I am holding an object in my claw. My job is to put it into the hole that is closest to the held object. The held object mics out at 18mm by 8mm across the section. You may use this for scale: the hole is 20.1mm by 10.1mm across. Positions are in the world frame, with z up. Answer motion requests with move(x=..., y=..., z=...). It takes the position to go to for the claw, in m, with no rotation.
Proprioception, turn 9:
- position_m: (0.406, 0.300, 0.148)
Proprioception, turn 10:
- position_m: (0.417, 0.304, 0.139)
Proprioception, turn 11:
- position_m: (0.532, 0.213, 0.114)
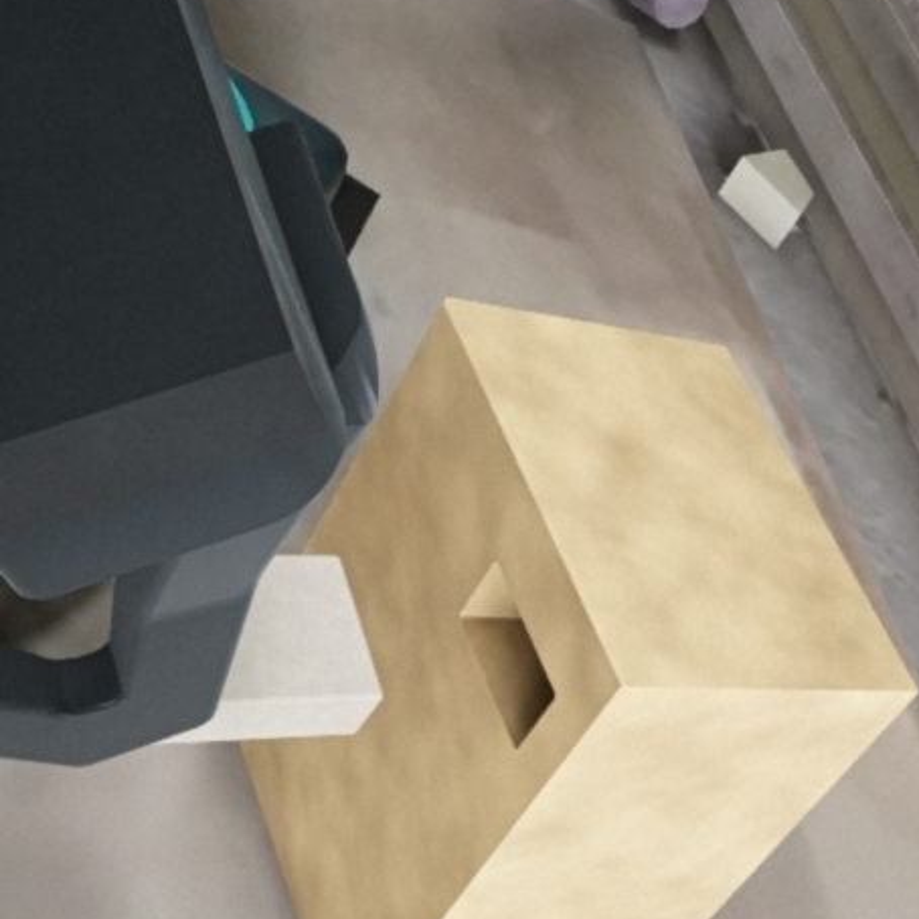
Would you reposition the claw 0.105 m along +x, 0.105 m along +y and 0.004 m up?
move(x=0.637, y=0.318, z=0.118)
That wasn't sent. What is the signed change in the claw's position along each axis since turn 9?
(0.126, -0.087, -0.034)
